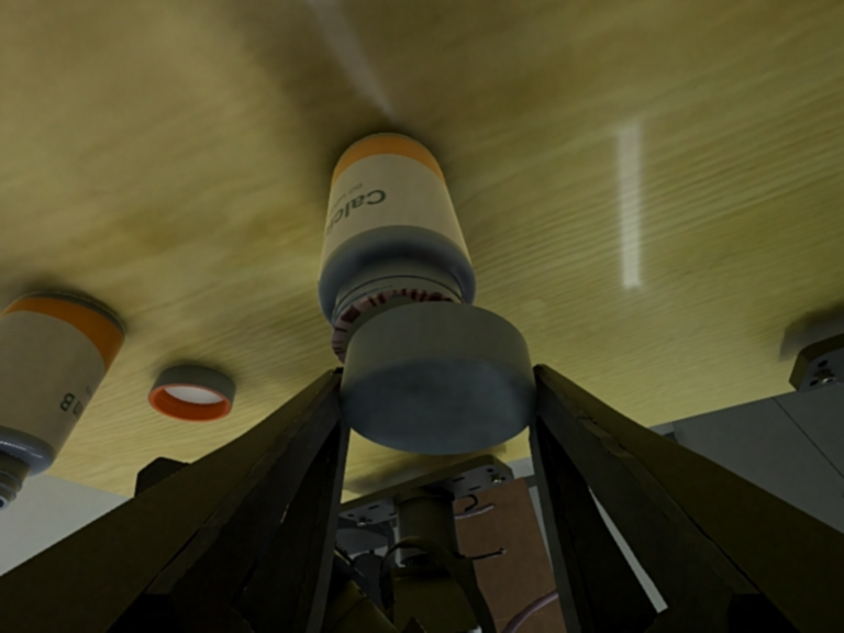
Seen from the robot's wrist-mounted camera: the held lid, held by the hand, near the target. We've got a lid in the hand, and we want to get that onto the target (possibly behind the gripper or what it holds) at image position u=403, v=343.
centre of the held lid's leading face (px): (437, 364)
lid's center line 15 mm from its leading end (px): (437, 412)
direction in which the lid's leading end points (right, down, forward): [0.02, -0.73, 0.68]
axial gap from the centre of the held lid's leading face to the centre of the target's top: 6.0 mm
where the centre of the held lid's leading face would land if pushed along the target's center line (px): (434, 347)
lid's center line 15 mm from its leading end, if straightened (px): (445, 411)
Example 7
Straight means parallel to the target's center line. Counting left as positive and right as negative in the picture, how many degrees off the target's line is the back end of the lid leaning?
7°
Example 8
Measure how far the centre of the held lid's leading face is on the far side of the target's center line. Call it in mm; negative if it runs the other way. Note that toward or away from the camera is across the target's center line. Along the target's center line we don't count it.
4.0
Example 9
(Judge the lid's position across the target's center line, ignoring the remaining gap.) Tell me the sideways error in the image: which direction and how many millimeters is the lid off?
Right, 8.7 mm
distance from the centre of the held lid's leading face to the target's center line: 9.5 mm
